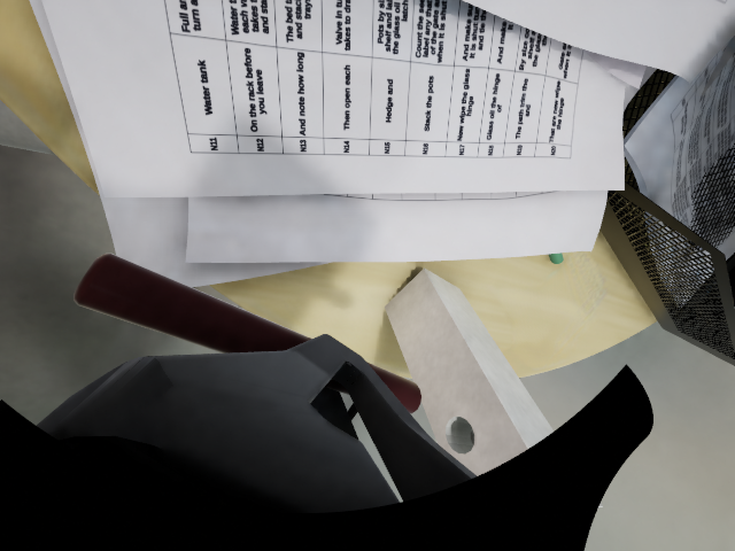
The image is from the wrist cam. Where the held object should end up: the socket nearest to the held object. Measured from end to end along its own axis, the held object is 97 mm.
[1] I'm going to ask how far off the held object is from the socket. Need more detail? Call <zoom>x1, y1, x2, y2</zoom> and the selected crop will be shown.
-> <zoom>370, 330, 550, 510</zoom>
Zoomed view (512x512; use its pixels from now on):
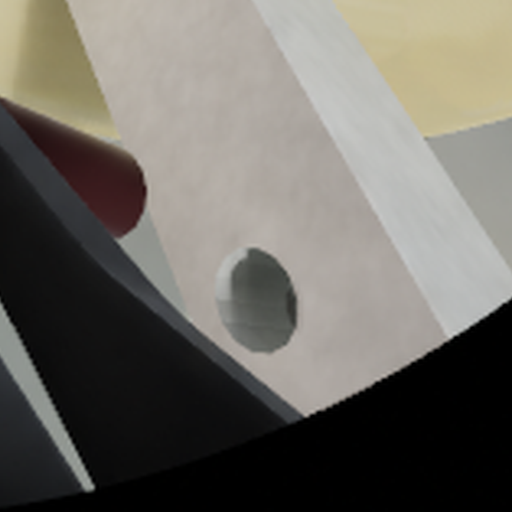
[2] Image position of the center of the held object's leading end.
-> (117, 194)
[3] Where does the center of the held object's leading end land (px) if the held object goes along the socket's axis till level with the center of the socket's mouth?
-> (278, 231)
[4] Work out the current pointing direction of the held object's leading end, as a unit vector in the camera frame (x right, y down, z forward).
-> [0.70, 0.44, 0.56]
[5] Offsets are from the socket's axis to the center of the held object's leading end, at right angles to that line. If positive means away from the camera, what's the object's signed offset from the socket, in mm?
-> -3.1 mm
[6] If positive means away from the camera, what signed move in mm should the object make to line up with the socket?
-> +3.1 mm
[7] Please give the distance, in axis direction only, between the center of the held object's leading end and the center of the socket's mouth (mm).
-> 35.1 mm
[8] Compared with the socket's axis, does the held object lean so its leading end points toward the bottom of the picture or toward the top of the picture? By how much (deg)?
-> Down, 5 degrees
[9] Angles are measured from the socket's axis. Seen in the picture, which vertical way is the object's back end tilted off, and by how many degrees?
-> Up, 5°
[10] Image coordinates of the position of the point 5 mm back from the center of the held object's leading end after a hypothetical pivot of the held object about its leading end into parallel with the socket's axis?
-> (90, 188)
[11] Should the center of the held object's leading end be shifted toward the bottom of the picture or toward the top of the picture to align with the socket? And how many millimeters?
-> Down, 9.5 mm
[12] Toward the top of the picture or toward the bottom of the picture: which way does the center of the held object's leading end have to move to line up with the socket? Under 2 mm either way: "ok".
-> Down
